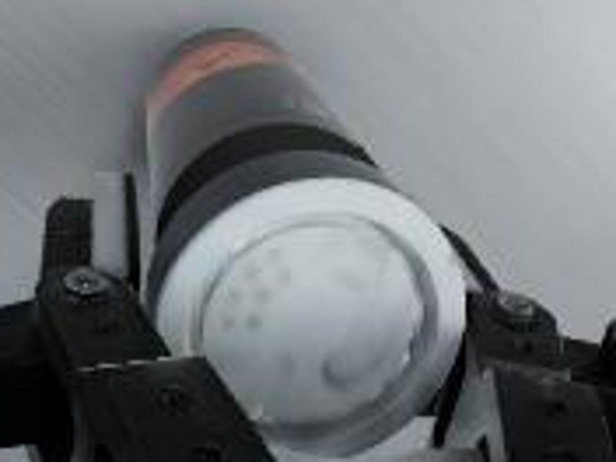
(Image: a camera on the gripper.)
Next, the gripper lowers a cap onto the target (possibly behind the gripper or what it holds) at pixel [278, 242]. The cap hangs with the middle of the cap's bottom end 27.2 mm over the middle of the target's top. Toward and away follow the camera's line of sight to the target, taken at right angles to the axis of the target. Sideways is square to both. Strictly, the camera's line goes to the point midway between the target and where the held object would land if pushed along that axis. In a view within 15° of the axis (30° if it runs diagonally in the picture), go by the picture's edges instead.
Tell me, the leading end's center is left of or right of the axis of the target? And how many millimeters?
Left, 0.4 mm
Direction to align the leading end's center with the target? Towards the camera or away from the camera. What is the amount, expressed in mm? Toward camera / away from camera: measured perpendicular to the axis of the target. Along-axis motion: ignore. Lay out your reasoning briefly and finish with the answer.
Leading end at (293, 293), target at (278, 242)
Gap along the axis ≈ 27.2 mm
Pushed straight on, it lands at (268, 219)
Its miss has a component of 25.7 px towards the camera
Scale that way ≈ 5.66 px/mm
Offset = 25.7 / 5.66 = 4.5 mm
Final answer: Away, 4.5 mm
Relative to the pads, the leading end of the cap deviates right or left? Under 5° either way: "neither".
neither
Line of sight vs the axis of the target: 25°
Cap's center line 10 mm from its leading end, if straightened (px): (305, 327)
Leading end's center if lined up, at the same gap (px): (305, 320)
